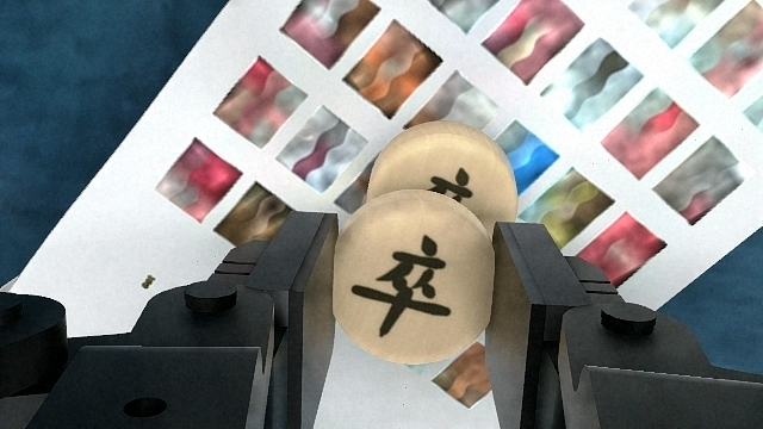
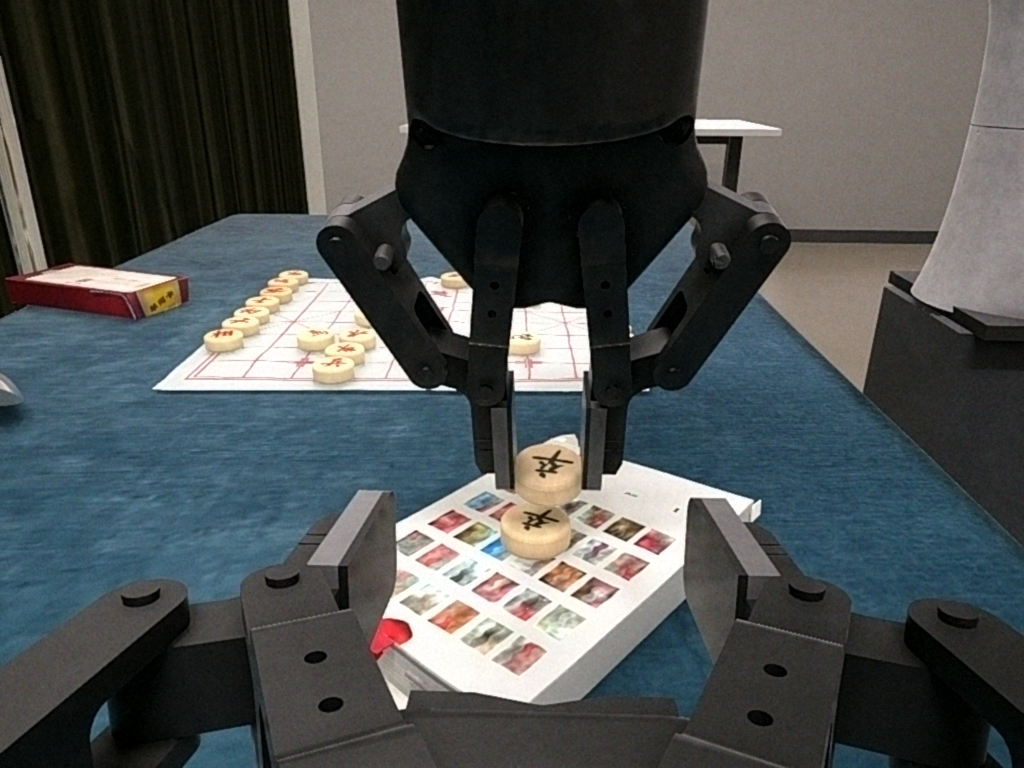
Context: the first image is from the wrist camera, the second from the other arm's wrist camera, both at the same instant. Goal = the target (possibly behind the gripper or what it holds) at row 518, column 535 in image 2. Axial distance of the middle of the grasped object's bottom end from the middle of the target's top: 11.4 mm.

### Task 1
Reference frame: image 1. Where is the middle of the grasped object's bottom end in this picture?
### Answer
(413, 265)
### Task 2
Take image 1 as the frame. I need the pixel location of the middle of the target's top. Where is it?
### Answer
(441, 209)
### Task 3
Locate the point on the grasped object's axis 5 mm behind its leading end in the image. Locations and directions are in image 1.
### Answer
(412, 276)
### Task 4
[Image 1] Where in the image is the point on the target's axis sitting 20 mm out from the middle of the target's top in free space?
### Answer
(441, 269)
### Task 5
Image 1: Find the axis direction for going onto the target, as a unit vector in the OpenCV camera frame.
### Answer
[0.07, -0.44, 0.90]
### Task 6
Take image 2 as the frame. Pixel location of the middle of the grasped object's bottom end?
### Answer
(548, 485)
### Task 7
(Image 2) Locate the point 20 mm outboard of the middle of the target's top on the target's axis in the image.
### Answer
(536, 469)
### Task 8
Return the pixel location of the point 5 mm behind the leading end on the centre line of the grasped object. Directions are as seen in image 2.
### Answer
(548, 474)
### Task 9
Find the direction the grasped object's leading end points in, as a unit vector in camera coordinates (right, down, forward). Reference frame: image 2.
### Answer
[0.02, 0.84, 0.54]
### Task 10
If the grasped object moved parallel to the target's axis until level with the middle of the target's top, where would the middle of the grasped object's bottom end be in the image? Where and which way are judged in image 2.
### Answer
(547, 512)
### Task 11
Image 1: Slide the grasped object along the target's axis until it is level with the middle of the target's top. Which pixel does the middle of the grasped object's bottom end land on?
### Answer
(415, 232)
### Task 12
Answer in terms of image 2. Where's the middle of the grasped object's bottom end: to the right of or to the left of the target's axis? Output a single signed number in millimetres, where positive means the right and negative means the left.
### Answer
+4.1
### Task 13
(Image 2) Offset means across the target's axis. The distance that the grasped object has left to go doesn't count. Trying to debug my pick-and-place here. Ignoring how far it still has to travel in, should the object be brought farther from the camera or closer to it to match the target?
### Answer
Closer
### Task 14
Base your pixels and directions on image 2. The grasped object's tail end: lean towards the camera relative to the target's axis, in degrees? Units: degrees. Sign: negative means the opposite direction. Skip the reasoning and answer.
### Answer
+10
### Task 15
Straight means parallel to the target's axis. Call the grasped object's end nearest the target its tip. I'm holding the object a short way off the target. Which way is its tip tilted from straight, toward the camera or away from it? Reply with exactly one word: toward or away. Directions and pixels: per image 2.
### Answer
away
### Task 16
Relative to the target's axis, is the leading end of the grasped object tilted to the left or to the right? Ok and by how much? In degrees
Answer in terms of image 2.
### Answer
Right, 1°
